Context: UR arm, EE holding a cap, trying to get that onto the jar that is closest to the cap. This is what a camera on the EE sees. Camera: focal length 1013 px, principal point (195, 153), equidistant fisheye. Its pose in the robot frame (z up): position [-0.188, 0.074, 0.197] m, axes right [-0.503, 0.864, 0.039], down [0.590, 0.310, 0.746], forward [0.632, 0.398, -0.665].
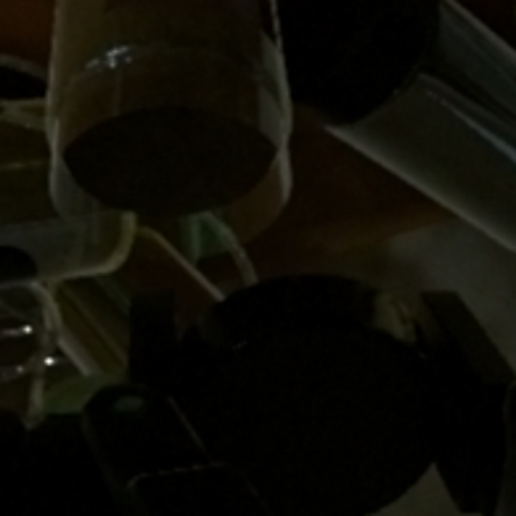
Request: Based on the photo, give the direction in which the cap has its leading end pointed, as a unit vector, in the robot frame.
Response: [0.33, 0.19, -0.92]
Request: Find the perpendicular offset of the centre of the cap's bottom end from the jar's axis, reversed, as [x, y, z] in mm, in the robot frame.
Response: [-4.6, -25.9, 0.0]
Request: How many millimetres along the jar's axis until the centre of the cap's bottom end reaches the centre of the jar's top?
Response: 37.2 mm
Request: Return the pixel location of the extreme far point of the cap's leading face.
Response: (303, 479)
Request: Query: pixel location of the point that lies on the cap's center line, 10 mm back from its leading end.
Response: (307, 424)
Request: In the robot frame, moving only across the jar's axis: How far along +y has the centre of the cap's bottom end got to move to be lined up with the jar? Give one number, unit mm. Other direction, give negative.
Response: -25.9
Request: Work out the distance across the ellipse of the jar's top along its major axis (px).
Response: 216 px
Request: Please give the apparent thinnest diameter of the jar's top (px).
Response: 145 px
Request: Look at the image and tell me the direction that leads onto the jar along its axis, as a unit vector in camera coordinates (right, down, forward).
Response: [-0.04, -0.75, 0.66]
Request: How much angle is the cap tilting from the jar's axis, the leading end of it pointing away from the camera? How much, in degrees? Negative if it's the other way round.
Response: 22
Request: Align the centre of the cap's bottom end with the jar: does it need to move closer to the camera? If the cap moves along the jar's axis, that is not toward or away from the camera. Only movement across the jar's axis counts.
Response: Yes
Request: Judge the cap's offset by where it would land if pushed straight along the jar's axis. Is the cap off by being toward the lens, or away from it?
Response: Away from the lens, 18.4 mm.
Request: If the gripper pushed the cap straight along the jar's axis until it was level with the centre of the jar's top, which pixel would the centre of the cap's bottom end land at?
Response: (279, 208)
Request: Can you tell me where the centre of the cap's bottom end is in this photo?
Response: (299, 384)
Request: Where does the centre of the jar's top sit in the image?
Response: (169, 150)
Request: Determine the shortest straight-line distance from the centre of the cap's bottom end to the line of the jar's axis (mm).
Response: 26.3 mm
